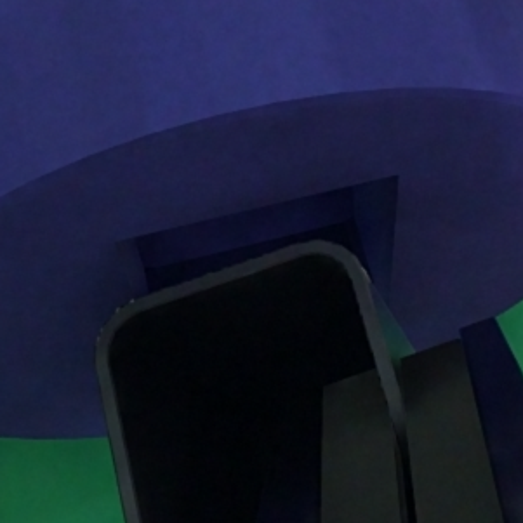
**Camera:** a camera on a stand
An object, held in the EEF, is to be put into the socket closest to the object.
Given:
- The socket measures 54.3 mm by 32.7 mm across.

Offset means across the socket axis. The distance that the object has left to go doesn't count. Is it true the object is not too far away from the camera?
Yes

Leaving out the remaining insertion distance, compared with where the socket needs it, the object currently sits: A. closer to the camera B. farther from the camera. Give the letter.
A

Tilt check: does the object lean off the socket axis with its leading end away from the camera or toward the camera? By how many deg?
toward, 1 deg

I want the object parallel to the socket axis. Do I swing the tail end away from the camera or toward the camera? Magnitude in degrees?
toward, 1 deg

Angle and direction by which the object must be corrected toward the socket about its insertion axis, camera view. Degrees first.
12° clockwise

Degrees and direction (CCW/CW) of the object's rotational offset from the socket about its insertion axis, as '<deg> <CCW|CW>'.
12 CCW

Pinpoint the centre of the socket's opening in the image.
(272, 295)

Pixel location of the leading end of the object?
(277, 331)

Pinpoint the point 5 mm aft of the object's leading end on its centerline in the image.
(286, 368)

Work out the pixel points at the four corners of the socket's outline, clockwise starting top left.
(113, 242), (399, 174), (387, 333), (170, 392)

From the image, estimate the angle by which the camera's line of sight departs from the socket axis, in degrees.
68 deg

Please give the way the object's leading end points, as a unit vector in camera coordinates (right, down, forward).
[-0.32, -0.85, 0.41]

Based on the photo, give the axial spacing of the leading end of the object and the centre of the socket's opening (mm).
6.3 mm

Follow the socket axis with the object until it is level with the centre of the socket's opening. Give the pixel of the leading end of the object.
(266, 287)

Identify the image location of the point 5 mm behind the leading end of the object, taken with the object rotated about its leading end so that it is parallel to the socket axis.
(286, 368)

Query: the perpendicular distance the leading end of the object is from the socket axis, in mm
3.2 mm
